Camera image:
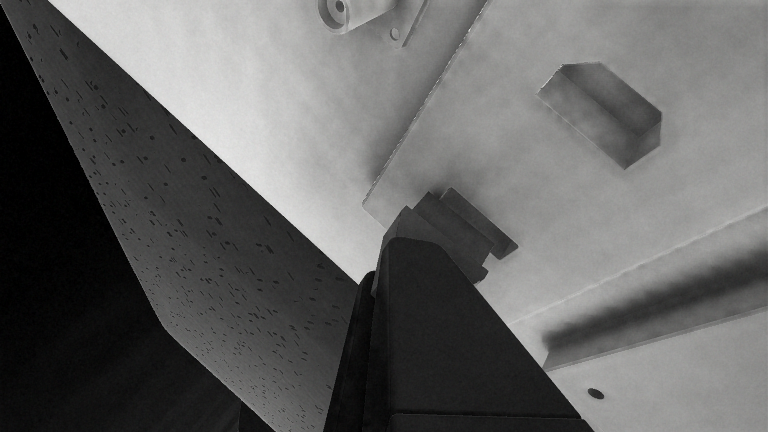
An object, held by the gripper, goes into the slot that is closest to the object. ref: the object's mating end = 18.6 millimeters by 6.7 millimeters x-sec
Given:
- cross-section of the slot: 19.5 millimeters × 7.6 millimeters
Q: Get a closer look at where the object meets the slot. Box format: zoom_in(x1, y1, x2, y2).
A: zoom_in(360, 110, 570, 320)
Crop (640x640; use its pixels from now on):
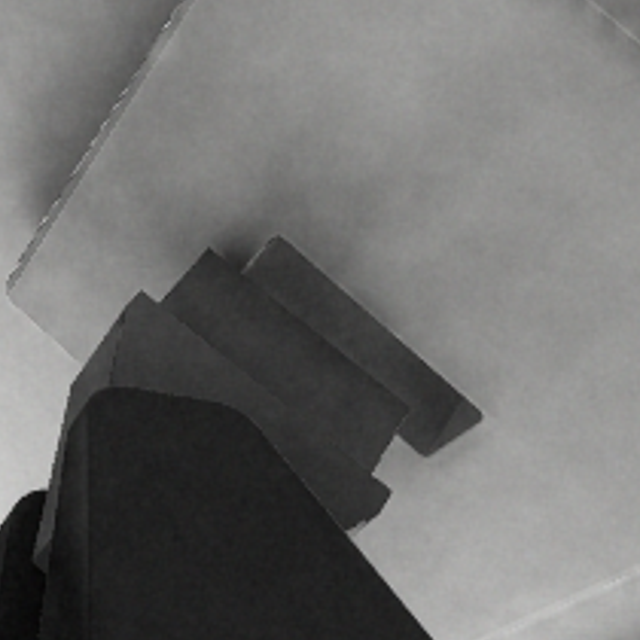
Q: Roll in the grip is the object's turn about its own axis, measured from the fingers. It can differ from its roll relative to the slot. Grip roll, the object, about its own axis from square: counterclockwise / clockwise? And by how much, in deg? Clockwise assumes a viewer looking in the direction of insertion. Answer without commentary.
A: clockwise, 1°
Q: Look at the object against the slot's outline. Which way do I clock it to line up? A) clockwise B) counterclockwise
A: A
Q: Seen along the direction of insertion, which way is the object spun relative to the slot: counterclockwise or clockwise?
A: It's spun counterclockwise.
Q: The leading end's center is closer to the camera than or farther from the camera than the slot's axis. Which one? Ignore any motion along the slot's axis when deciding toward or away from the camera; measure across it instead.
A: farther
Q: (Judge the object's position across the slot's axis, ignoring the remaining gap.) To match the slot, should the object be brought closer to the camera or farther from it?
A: Closer
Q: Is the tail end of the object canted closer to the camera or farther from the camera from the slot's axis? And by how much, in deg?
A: closer, 6°
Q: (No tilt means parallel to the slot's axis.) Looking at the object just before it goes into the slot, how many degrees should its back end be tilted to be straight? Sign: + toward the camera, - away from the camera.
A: -6°
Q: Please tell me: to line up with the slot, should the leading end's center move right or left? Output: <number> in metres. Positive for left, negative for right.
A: -0.0036
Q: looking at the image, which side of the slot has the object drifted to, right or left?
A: left
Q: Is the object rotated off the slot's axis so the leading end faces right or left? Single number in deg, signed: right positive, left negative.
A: -2
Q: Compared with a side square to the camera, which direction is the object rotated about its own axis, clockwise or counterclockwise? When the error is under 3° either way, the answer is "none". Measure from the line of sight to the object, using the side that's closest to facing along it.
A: clockwise
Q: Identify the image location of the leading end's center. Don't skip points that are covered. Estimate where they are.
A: (286, 352)
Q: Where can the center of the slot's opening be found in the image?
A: (351, 348)
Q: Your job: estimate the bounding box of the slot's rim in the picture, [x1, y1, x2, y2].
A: [228, 233, 484, 458]
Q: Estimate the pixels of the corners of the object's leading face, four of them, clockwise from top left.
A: (208, 247), (411, 407), (361, 454), (169, 300)
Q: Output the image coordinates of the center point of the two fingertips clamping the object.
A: (126, 469)
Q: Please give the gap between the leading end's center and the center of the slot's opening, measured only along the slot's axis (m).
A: 0.0018 m
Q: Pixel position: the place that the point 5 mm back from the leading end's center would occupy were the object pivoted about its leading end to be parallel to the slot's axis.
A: (253, 393)
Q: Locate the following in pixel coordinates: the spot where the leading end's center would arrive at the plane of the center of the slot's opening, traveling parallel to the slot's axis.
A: (297, 338)
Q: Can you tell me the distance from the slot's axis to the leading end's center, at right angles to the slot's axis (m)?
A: 0.0044 m
